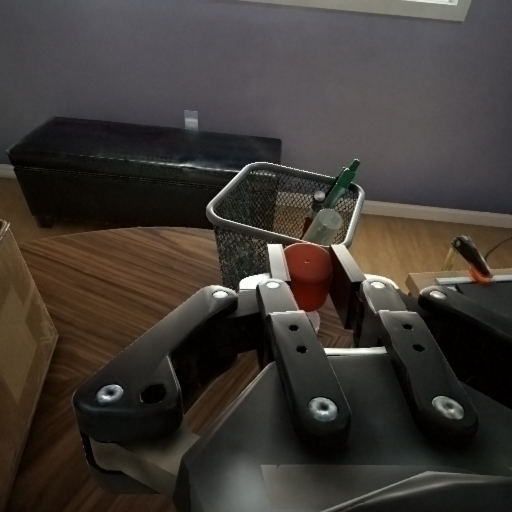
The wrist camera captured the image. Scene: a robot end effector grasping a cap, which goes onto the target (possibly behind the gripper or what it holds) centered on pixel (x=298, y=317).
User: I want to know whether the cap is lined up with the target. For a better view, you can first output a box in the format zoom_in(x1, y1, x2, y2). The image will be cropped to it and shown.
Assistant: zoom_in(200, 240, 350, 390)
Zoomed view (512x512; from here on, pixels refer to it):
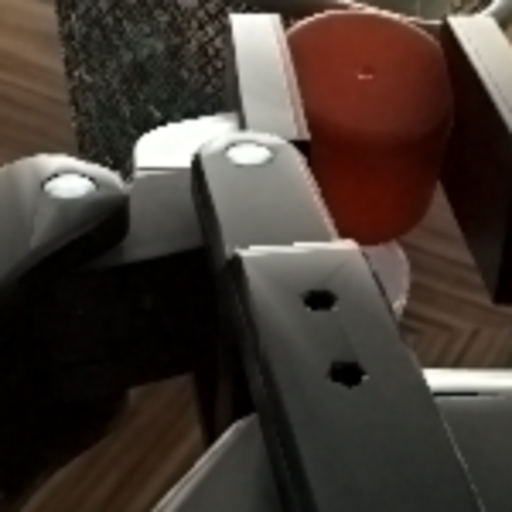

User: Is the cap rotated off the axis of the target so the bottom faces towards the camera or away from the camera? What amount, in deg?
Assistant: 6° away
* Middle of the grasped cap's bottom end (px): (343,174)
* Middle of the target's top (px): (335,264)
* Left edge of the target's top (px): (261,246)
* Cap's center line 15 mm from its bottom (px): (358,104)
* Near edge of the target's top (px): (322,323)
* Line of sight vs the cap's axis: 40°
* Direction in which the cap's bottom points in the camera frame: [-0.04, 0.70, 0.71]
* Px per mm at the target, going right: 6.6
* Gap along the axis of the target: 19.2 mm
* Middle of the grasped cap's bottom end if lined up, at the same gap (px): (356,177)
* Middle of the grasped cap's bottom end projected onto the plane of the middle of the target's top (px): (323,262)
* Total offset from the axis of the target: 1.8 mm
